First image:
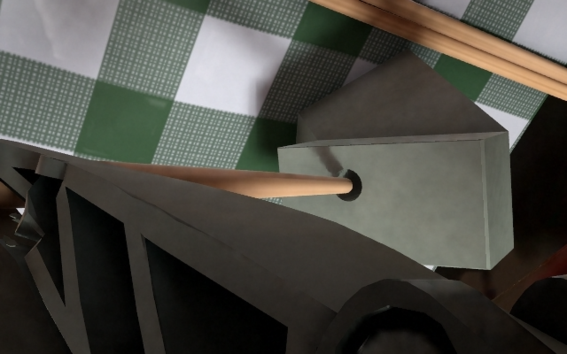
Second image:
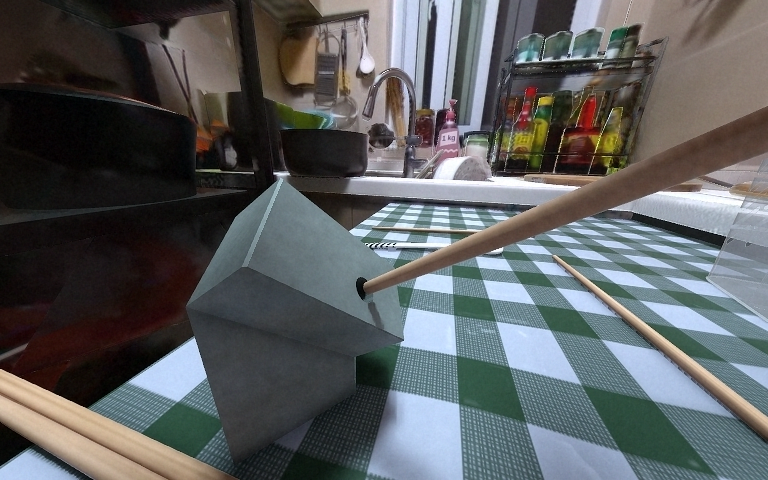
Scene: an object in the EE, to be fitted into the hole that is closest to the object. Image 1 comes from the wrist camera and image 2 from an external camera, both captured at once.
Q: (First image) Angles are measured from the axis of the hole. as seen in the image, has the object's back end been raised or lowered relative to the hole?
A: it's been raised.

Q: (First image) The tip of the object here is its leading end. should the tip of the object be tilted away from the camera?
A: no

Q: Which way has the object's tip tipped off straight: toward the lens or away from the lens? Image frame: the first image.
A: Away from the lens, by 10°.

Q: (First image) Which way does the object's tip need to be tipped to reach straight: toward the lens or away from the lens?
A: Toward the lens, by 10°.
